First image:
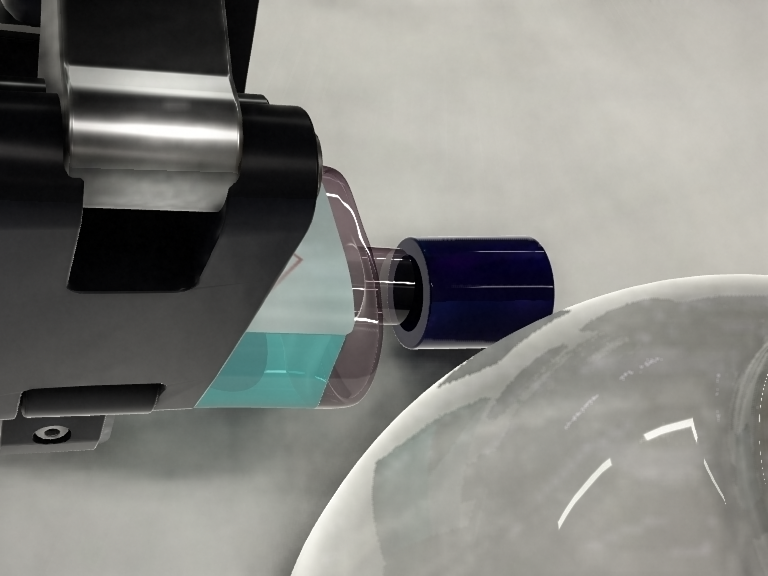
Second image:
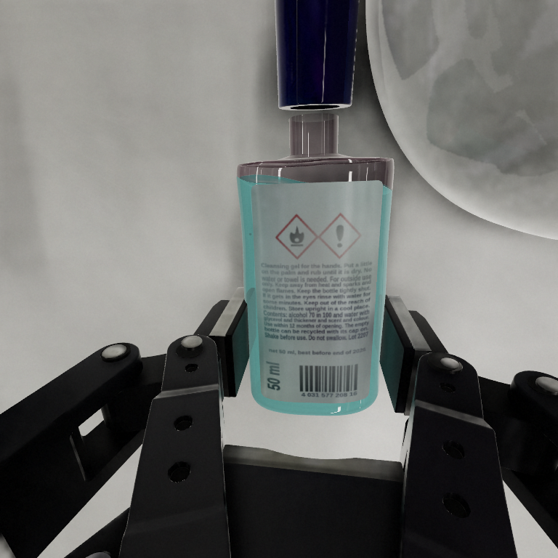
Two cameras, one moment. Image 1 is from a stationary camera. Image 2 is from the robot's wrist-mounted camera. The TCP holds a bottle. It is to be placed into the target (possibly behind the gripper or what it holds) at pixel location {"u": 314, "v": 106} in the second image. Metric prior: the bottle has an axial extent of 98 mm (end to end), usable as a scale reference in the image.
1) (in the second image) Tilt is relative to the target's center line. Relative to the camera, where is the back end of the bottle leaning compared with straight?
Toward the camera

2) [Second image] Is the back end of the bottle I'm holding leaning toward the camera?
Yes.

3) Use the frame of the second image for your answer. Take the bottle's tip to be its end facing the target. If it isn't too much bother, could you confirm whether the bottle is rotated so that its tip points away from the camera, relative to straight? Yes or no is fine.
Yes

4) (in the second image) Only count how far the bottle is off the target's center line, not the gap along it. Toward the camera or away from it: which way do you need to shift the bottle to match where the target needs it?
Away

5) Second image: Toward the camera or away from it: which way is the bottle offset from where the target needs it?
Toward

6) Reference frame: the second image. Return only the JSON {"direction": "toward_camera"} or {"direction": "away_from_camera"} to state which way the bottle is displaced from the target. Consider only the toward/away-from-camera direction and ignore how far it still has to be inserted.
{"direction": "toward_camera"}
